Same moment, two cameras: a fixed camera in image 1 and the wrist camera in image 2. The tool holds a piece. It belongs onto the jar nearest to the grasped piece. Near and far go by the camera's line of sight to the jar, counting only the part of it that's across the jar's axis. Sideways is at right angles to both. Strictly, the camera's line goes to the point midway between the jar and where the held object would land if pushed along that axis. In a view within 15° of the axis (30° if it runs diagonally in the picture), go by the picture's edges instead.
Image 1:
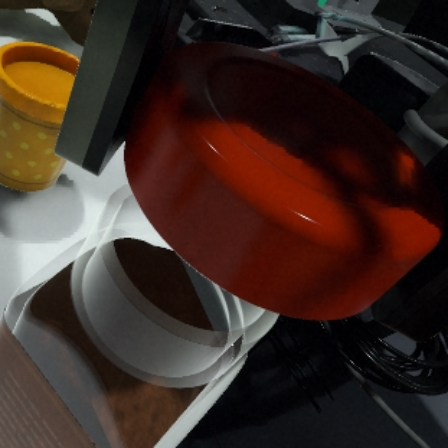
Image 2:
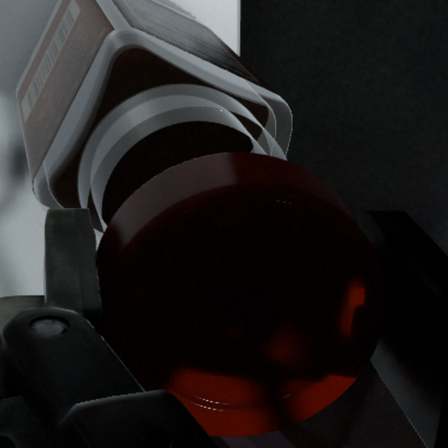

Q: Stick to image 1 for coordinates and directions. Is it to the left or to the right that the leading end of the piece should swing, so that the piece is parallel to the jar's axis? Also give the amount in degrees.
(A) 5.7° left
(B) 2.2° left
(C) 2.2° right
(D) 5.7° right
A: B

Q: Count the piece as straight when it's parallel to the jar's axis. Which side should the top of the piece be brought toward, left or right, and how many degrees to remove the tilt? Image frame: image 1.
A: Right, 2.2°

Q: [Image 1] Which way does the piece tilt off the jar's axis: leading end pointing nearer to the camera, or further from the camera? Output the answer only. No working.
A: further

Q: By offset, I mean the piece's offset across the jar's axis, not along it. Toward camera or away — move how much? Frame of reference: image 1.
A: 3.4 mm away from the camera.

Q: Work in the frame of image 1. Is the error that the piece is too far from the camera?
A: No

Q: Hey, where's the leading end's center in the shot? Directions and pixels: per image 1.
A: (258, 191)

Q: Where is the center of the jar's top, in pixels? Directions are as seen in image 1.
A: (195, 249)

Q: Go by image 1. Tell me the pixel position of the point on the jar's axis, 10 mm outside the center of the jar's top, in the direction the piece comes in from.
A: (221, 214)

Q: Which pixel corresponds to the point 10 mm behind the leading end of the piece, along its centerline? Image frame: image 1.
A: (292, 143)

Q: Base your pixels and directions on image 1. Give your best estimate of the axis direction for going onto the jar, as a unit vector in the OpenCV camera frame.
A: [-0.44, 0.72, 0.54]

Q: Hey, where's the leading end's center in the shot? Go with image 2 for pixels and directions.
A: (226, 277)

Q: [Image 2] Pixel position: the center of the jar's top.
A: (191, 208)

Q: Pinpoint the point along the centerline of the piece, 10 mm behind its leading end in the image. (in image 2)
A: (238, 308)

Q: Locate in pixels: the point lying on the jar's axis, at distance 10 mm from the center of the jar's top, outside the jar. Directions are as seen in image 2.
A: (203, 230)

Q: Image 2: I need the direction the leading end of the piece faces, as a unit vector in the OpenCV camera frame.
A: [-0.01, -0.37, 0.93]

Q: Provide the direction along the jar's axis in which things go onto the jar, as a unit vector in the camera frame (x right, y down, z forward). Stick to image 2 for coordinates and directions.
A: [-0.06, -0.34, 0.94]

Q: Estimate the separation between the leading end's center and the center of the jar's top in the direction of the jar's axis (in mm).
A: 20.2 mm

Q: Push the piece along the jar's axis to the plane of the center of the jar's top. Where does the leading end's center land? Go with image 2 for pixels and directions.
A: (199, 228)

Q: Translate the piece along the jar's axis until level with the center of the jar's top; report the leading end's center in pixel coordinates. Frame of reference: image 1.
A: (199, 268)

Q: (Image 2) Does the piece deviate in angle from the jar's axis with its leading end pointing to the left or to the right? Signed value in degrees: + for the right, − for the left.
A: 3.2

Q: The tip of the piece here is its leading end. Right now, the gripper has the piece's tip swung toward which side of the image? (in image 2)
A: Right
